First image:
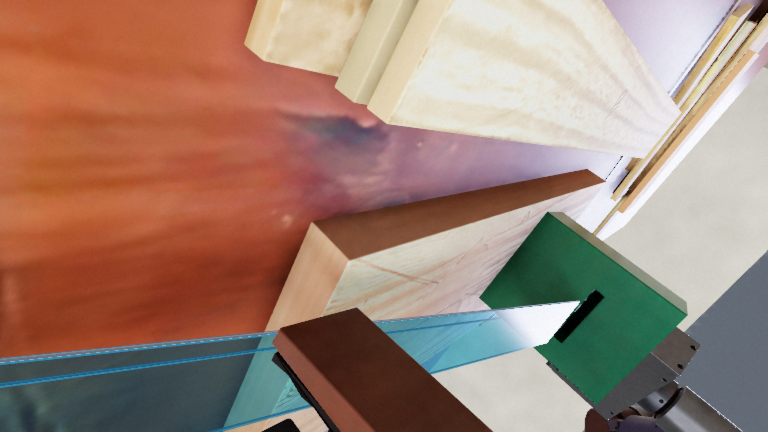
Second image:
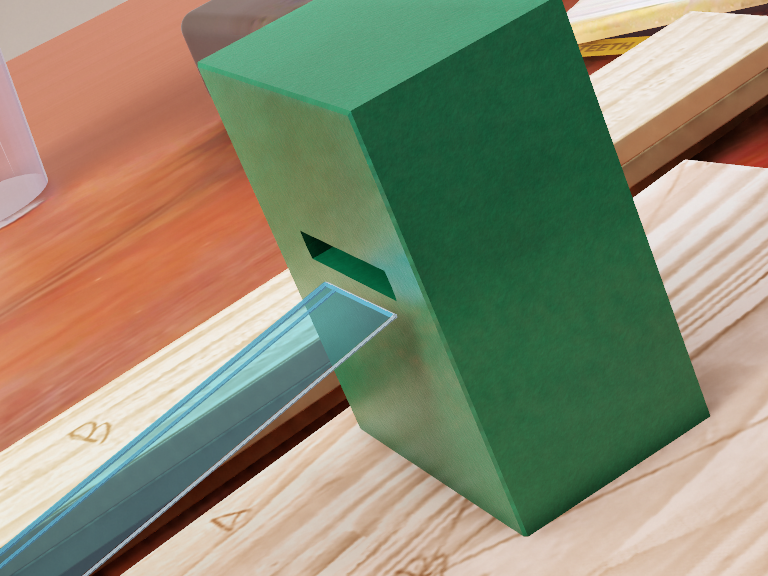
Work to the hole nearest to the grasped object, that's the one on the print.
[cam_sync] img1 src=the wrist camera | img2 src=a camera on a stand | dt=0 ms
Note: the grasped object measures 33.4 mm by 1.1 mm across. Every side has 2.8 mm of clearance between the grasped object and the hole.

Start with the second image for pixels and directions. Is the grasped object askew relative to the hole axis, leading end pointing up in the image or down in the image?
Up
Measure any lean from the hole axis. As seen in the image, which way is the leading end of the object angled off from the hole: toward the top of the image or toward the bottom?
top
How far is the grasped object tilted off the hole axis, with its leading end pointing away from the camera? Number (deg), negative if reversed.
-4.3
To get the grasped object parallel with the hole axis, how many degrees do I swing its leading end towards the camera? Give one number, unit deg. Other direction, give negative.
-4.3
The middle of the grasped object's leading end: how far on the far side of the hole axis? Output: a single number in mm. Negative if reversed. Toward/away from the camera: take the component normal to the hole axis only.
-5.5
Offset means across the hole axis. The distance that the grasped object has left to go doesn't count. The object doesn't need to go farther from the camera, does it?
Yes, it does.
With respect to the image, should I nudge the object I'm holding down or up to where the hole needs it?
up
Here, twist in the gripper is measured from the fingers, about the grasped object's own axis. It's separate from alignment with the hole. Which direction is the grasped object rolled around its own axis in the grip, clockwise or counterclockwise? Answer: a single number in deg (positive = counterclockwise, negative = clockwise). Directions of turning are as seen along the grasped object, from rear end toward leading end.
1.5
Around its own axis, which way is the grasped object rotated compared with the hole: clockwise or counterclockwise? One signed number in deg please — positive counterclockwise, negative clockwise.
2.9
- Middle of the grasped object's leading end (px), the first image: x=562, y=322
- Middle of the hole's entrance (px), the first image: x=577, y=316
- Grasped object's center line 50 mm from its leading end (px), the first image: x=529, y=328
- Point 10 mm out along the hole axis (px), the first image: x=574, y=319
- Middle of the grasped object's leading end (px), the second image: x=361, y=297
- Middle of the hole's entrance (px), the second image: x=346, y=264
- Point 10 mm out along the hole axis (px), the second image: x=303, y=289
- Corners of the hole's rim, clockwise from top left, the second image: x=299, y=230, x=384, y=271, x=397, y=301, x=311, y=258
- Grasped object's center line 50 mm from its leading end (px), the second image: x=156, y=467
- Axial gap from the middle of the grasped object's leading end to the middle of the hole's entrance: 2.5 mm
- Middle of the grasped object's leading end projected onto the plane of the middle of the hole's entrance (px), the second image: x=371, y=291
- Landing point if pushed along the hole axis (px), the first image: x=563, y=321
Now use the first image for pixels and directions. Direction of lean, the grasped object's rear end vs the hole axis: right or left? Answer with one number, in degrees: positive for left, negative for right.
7.5
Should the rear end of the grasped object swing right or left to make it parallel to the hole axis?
Right
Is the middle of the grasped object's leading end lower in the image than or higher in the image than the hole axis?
Lower
